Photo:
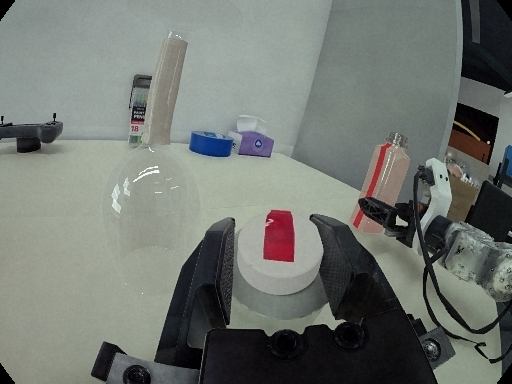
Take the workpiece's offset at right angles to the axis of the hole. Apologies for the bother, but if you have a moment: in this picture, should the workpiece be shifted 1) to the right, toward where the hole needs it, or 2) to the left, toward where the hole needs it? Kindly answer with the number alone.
1

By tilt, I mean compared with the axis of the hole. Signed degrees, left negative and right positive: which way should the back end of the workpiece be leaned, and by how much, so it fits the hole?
+3°

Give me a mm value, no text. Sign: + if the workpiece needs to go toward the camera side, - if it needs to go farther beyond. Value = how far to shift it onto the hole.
-6
